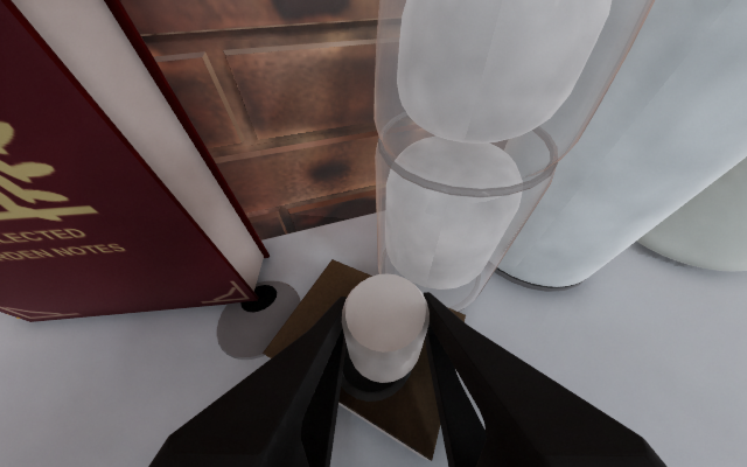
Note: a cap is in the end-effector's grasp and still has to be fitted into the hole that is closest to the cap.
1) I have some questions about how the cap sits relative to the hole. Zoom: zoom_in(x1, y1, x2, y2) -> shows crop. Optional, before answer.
zoom_in(280, 270, 470, 460)
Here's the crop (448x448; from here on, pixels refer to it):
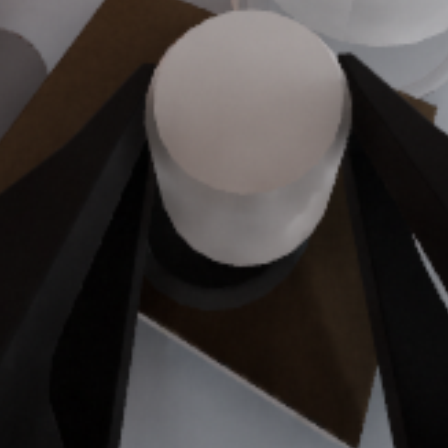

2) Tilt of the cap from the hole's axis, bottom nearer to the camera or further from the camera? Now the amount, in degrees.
4.1° nearer

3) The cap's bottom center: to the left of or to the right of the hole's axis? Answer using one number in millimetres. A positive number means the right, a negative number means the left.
5.6

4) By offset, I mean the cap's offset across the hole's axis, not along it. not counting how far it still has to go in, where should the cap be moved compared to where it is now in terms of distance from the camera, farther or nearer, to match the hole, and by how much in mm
nearer, 1.6 mm

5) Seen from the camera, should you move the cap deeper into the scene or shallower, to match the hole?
Shallower

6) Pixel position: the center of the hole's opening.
[219, 183]

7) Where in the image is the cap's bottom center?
[246, 161]

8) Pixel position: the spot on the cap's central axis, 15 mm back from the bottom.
[246, 129]

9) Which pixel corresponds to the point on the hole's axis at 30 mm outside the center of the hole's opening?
[216, 132]

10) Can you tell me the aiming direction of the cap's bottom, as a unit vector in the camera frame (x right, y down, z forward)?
[0.02, 0.72, 0.69]

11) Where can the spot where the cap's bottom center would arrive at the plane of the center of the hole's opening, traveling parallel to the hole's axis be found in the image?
[245, 175]

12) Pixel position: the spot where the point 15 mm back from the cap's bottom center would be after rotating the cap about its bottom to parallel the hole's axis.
[247, 134]
